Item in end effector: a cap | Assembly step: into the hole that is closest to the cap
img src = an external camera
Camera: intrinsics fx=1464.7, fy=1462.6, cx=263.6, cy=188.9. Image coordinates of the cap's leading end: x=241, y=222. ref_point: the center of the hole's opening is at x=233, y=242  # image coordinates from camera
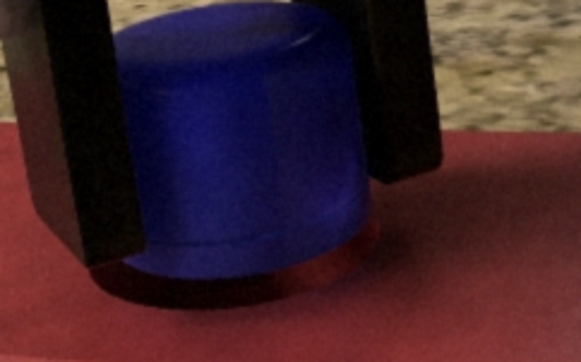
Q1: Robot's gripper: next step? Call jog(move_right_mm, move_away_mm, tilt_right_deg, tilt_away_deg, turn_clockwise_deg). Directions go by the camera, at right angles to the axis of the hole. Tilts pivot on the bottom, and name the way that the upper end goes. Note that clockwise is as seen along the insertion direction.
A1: jog(-1.3, 1.3, 1, 0, 0)

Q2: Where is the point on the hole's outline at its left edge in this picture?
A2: x=87, y=262

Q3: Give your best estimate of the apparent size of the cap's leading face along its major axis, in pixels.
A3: 263

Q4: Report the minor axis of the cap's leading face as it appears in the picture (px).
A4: 102

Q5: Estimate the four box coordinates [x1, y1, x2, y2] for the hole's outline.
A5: [88, 186, 379, 309]

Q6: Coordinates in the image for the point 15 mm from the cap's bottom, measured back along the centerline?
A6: x=223, y=101

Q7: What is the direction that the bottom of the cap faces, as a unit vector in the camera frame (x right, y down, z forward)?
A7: [0.13, 0.92, 0.37]

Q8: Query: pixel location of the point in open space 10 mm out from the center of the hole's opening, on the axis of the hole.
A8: x=222, y=164

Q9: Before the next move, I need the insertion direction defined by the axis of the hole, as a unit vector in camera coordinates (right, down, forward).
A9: [0.12, 0.92, 0.37]

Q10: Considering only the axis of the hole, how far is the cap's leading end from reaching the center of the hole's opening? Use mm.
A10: 3.0 mm

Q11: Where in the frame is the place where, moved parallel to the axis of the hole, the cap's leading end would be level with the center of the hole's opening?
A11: x=244, y=245
